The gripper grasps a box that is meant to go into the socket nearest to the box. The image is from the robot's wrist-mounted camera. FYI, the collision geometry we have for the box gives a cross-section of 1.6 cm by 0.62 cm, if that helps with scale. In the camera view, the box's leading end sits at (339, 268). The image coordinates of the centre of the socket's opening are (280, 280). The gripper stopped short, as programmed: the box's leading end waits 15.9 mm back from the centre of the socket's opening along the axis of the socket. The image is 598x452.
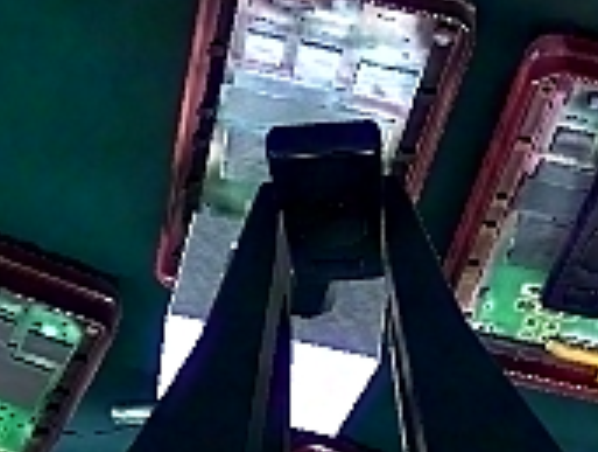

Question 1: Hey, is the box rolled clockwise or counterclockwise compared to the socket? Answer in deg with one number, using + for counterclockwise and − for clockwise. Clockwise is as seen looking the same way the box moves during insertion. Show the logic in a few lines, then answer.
Across its leading end, its midline runs from (292, 272) to (385, 265)
Matched to the socket, that would run from (293, 262) to (385, 275)
So it's rolled about 12° counterclockwise
Answer: +12

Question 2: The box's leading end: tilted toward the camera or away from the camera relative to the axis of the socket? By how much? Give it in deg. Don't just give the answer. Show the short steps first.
Leading end at (339, 268)
30 mm back along its center line: (329, 189)
If it were straight, that would be at (373, 189)
The difference has a component of 14.5 px toward the camera
At about 6.19 px/mm, that's 14.5 / 6.19 = 2.3 mm
Its back end leans asin(2.3 / 30) = 4° that way, so its leading end points away from the camera
Answer: 4° away
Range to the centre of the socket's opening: 19.2 cm
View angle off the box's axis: 22°
